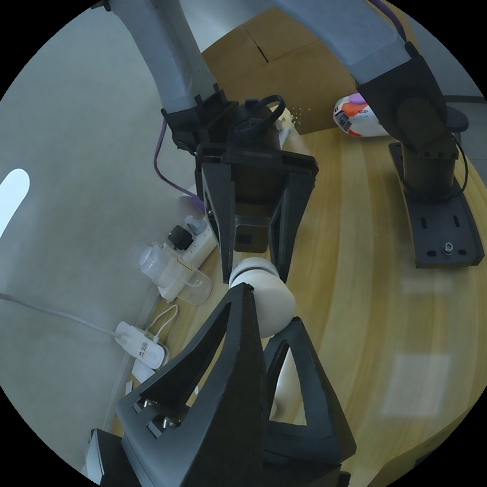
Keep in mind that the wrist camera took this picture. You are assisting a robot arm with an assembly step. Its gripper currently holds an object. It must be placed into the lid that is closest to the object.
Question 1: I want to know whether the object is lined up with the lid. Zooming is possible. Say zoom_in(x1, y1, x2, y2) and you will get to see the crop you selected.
zoom_in(210, 230, 310, 330)
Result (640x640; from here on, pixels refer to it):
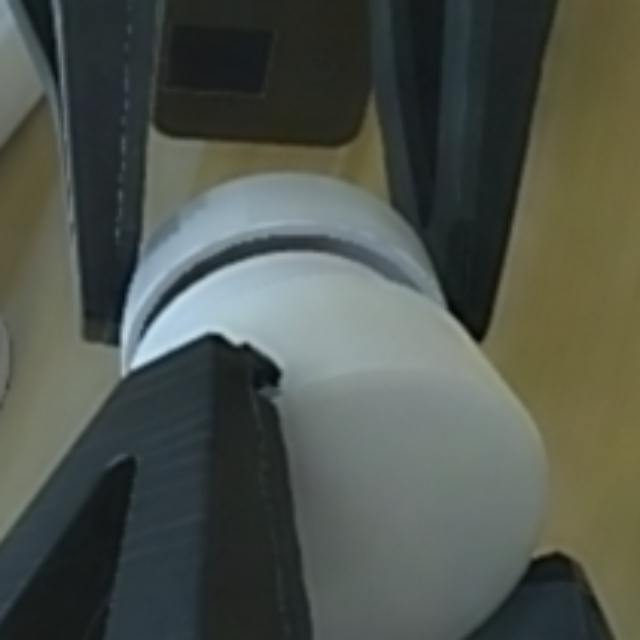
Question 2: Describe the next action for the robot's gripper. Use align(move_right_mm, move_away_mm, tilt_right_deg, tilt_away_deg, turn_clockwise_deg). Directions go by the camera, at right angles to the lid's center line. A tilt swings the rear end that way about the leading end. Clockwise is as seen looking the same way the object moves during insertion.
align(1.2, 3.9, -10, 3, 0)
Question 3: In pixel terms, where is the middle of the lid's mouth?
(289, 366)
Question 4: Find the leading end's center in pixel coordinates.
(279, 390)
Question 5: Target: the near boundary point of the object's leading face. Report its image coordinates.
(258, 256)
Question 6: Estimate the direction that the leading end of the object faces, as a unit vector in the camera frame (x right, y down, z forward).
[-0.20, -0.31, 0.93]
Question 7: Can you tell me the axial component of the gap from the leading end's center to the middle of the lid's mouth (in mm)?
8.8
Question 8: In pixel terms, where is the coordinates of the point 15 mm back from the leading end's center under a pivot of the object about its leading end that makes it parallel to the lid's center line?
(293, 498)
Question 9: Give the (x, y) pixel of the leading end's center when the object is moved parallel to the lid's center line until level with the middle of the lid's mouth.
(272, 337)
